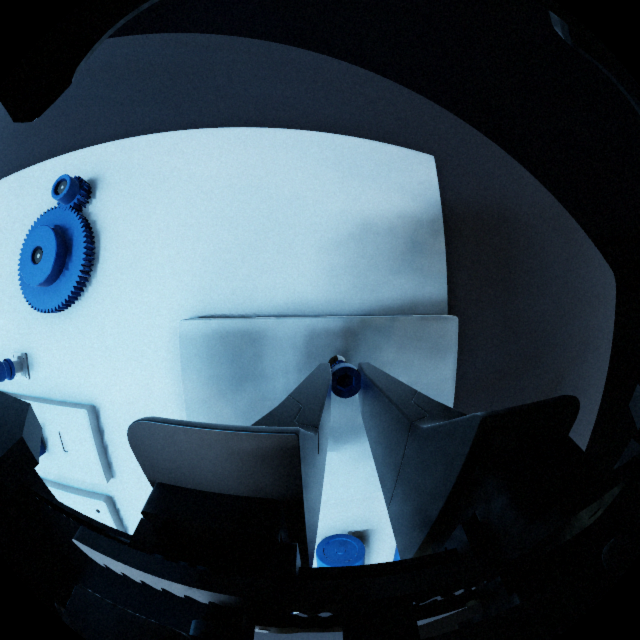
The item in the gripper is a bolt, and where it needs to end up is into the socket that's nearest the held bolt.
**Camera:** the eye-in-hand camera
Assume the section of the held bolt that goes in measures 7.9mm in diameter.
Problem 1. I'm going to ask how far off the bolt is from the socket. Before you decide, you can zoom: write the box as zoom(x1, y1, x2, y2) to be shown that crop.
zoom(300, 320, 400, 420)
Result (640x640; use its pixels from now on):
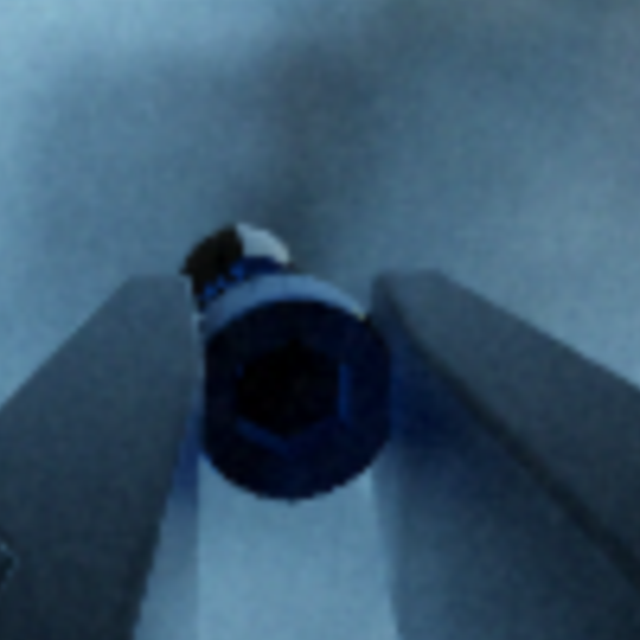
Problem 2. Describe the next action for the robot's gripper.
Swing the bolt's back end 12.3° right, pivoting on its leading end. Shift the bolt 0.8 mm up in the image. Then push it straight in.
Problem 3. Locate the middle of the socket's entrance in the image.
[238, 286]
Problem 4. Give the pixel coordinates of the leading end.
[255, 307]
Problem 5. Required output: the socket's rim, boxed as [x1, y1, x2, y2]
[180, 227, 294, 343]
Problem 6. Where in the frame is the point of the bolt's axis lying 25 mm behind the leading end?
[288, 390]
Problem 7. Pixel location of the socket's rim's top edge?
[238, 226]
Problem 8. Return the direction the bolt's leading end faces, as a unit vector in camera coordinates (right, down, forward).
[-0.01, -0.02, 1.00]
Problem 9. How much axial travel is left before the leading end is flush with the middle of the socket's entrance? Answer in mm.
4.1 mm
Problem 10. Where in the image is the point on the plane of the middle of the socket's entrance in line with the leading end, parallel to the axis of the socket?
[239, 296]
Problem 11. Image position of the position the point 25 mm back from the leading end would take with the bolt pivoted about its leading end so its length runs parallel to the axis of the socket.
[376, 390]
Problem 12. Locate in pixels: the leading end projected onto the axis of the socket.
[253, 296]
